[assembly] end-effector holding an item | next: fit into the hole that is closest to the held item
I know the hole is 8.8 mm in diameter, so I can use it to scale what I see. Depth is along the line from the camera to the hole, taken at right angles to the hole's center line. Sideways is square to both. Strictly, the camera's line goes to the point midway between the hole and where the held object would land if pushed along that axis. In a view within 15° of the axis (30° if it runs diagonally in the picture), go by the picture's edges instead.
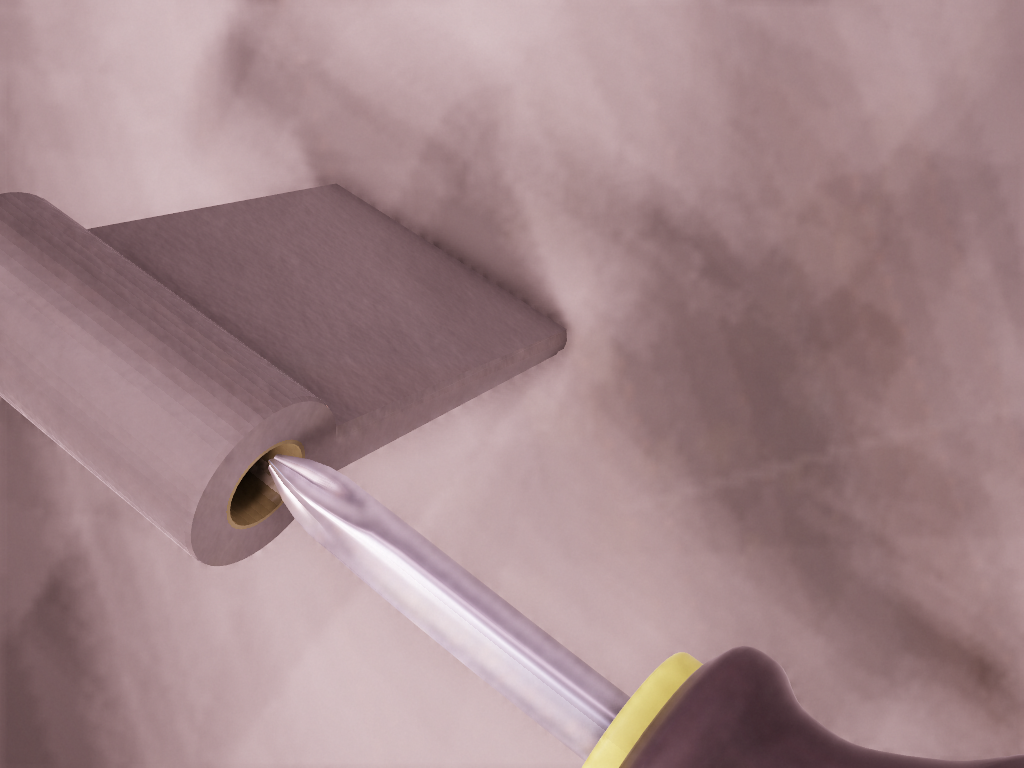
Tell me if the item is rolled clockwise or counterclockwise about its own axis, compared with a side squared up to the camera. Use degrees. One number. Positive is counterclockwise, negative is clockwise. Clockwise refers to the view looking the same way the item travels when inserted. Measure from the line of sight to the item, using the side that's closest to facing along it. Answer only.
-30
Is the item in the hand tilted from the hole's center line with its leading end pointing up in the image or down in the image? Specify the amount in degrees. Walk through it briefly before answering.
Leading end at (273, 461)
30 mm back along its center line: (531, 669)
If it were straight, that would be at (535, 663)
The difference has a component of 7.2 px down in the image
At about 12.65 px/mm, that's 7.2 / 12.65 = 0.6 mm
Its back end leans asin(0.6 / 30) = 1° that way, so its leading end points up in the image
Answer: up, 1 degree
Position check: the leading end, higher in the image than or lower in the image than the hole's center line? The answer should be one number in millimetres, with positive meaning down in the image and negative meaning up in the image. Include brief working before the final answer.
Leading end at (273, 461), hole at (267, 484)
Gap along the axis ≈ 0.2 mm
Pushed straight in, it lands at (271, 460)
Its miss has a component of 22.2 px up in the image
Scale that way ≈ 11.3 px/mm
Offset = 22.2 / 11.3 = 2.0 mm
Answer: -2.0
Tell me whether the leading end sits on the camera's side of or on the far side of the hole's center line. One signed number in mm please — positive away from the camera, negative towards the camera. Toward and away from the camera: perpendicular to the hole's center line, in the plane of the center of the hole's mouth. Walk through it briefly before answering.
Leading end at (273, 461), hole at (267, 484)
Gap along the axis ≈ 0.2 mm
Pushed straight in, it lands at (271, 460)
Its miss has a component of 11.8 px towards the camera
Scale that way ≈ 5.29 px/mm
Offset = 11.8 / 5.29 = 2.2 mm
Answer: -2.2
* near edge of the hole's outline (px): (247, 470)
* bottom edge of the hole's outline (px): (235, 523)
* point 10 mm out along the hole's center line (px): (347, 547)
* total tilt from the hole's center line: 1 degree
